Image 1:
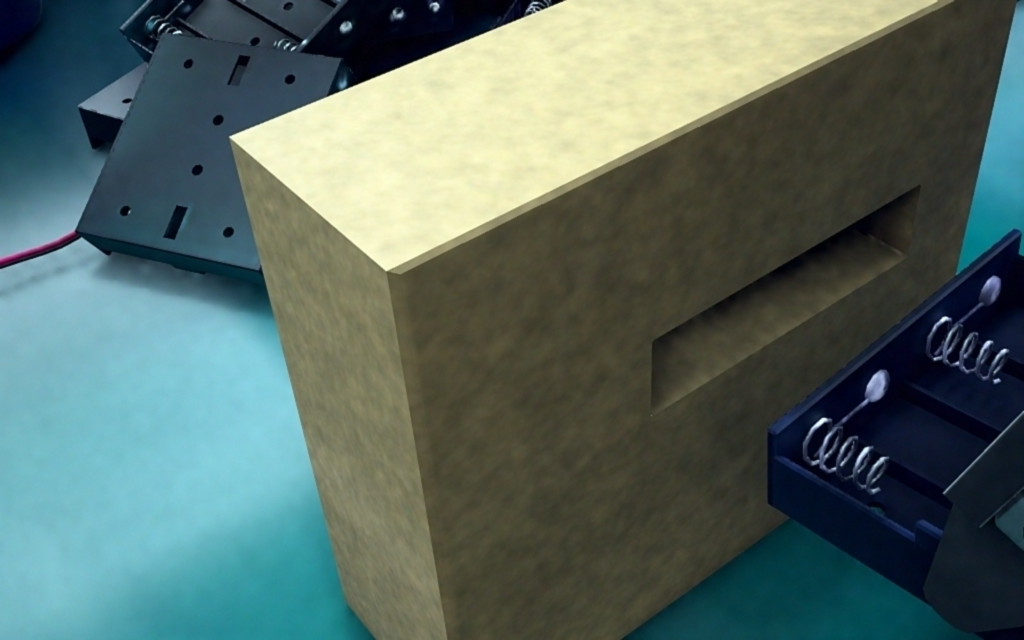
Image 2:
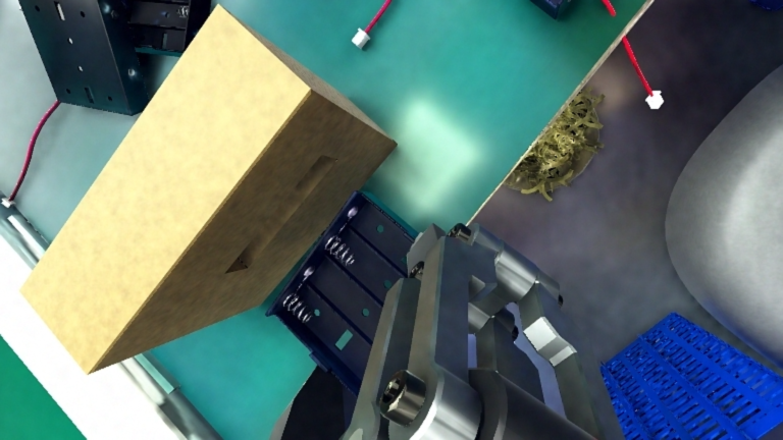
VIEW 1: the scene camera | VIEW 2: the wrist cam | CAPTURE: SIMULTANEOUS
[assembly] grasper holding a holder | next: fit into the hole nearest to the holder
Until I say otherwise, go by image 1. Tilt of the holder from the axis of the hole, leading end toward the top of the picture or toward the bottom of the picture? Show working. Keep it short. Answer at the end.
Leading end at [892, 356]
20 mm back along its center line: [1010, 414]
If it were straight, that would be at [1003, 425]
The difference has a component of 13.7 px toward the top of the picture
At about 6.94 px/mm, that's 13.7 / 6.94 = 2.0 mm
Its rear end leans asin(2.0 / 20) = 6° that way, so its leading end points toward the bottom of the picture
Answer: Down

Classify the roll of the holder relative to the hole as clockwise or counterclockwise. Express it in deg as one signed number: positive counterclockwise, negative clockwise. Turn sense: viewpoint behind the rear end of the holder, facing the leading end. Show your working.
Across its leading end, its midline runs from [762, 465] to [1004, 263]
Matched to the hole, that would run from [762, 459] to [1003, 268]
So it's rolled about 2° counterclockwise
Answer: 2

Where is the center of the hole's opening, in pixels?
[791, 295]

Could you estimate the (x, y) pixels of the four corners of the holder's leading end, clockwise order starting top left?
[761, 426], [1010, 225], [999, 300], [762, 502]

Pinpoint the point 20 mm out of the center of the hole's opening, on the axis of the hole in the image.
[887, 355]

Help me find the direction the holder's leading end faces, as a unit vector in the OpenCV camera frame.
[-0.65, -0.40, 0.65]

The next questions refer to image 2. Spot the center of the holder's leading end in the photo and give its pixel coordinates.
[316, 252]

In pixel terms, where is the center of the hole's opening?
[281, 216]

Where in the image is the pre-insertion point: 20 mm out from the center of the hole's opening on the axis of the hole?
[315, 249]

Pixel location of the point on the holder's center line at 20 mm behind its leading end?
[352, 285]

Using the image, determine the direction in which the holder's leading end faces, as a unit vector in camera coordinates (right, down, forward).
[-0.74, -0.63, 0.25]

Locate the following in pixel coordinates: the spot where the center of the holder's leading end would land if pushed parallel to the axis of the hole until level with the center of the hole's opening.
[280, 216]

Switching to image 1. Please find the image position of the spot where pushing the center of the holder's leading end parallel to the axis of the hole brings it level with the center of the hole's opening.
[791, 293]
